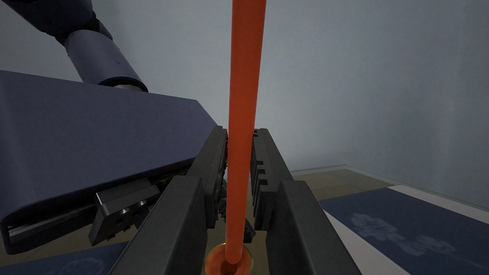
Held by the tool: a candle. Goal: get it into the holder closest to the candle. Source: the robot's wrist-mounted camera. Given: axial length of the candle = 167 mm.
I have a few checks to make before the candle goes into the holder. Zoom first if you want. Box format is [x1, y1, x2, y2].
[190, 165, 300, 275]
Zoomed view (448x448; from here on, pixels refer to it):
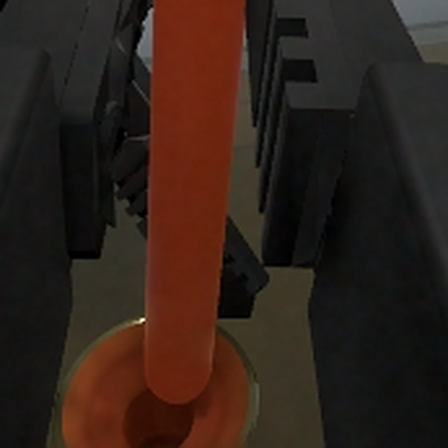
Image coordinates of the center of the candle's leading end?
(177, 366)
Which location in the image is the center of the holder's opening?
(157, 393)
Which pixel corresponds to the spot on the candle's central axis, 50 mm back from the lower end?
(190, 156)
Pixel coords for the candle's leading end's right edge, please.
(211, 362)
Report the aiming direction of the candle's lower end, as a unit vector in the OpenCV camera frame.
[-0.07, 0.91, 0.41]
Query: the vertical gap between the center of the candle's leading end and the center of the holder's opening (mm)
5.0 mm
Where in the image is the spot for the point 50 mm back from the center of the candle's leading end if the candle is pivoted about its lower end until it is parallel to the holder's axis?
(164, 88)
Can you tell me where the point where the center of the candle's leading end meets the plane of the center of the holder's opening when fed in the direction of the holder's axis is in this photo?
(179, 393)
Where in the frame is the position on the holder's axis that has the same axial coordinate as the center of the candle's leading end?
(155, 366)
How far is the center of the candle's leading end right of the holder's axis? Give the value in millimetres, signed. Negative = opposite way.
3.8
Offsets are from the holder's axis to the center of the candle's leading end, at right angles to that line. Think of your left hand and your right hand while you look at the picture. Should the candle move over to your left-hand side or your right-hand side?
It should move over to the left-hand side.
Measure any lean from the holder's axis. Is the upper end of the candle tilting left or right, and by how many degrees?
Right, 3 degrees
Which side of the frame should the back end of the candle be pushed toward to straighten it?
Left
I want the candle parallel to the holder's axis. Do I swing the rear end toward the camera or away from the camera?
away
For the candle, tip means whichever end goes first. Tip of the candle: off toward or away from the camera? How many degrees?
Away, 19°
